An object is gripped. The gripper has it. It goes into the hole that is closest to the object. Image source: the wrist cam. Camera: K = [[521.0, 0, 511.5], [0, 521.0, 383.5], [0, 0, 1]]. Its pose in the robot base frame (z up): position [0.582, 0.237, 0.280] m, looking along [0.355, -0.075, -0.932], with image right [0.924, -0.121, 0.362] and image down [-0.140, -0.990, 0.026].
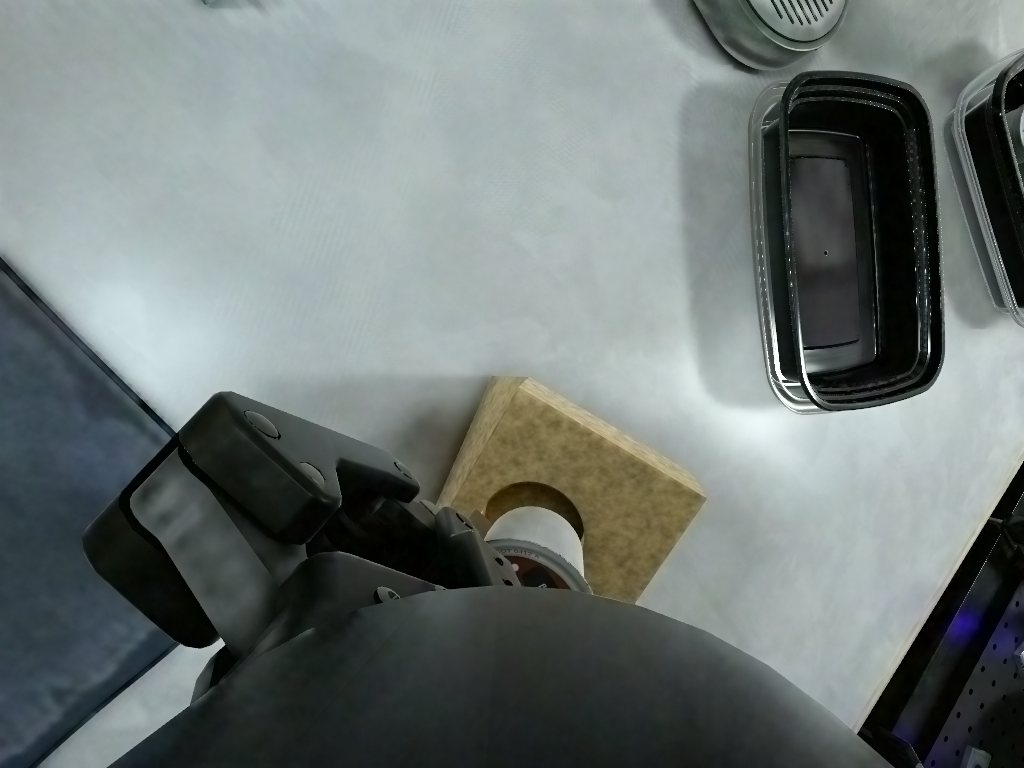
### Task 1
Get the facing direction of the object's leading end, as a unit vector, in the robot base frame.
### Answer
[0.53, 0.05, -0.85]
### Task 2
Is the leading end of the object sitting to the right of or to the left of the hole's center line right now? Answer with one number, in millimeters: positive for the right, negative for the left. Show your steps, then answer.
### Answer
Leading end at x=533, y=551, hole at x=530, y=533
Gap along the axis ≈ 20.1 mm
Pushed straight in, it lands at x=539, y=530
Its miss has a component of 7.8 px to the right
Scale that way ≈ 2.41 px/mm
Offset = 7.8 / 2.41 = 3.2 mm
Answer: +3.2
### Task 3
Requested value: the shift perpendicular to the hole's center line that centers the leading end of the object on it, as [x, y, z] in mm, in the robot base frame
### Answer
[-3.3, -0.9, -2.0]
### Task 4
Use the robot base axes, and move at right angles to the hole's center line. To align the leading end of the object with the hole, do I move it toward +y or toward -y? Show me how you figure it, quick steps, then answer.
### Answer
Move to the right ≈ -3.2 mm, along [0.81, -0.37, 0.46]
Move away from the viewer ≈ 2.2 mm, along [-0.30, -0.93, -0.21]
y: -3.2 × -0.37 + 2.2 × -0.93 = -0.9 mm
Answer: -y
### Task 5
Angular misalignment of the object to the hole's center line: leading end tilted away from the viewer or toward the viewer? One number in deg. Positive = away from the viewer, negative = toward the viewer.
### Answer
-1
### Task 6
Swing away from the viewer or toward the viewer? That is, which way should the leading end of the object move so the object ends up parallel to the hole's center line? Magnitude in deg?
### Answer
1° away
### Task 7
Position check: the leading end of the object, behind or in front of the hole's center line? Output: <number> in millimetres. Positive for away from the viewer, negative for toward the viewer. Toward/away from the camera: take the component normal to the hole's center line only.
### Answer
-2.2
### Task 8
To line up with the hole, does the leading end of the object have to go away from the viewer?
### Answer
yes
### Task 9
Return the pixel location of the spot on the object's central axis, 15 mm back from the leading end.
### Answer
x=528, y=571
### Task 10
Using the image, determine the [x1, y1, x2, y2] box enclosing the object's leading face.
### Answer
[486, 505, 582, 597]
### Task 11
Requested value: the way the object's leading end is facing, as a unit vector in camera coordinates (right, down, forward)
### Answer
[0.17, -0.14, 0.97]
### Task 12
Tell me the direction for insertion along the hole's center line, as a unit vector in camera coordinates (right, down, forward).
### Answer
[0.15, -0.13, 0.98]
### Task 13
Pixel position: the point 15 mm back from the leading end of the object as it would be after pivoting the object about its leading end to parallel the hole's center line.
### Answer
x=528, y=570
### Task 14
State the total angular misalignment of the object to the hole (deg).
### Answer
1
